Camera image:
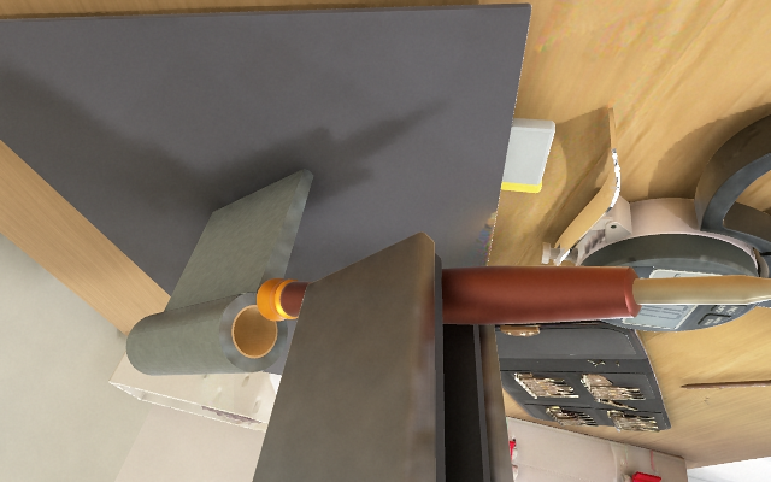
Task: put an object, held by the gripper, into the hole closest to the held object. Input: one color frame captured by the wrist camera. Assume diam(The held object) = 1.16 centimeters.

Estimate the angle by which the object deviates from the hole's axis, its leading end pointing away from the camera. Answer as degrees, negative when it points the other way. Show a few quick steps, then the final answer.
If it were straight, the object would be seen about 36° from end-on
It's seen about 31° from end-on
Its back end leans 36 - 31 = 5° closer to the camera, so its leading end points farther from the camera
Answer: 5

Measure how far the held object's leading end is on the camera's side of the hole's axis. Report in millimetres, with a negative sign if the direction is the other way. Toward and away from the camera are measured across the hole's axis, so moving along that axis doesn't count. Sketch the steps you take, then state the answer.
Leading end at (274,299), hole at (255,331)
Gap along the axis ≈ 6.4 mm
Pushed straight in, it lands at (261,302)
Its miss has a component of 9.1 px farther from the camera
Scale that way ≈ 3.08 px/mm
Offset = 9.1 / 3.08 = 3.0 mm
Answer: -3.0
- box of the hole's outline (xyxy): [233, 307, 275, 356]
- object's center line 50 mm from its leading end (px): (407,296)
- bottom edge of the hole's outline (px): (258,355)
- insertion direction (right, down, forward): [-0.76, 0.20, 0.62]
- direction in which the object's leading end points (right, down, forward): [-0.70, 0.10, 0.70]
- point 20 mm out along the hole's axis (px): (301,325)
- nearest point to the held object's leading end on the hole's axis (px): (269,329)
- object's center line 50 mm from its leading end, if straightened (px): (419,270)
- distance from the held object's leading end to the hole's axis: 8.3 mm
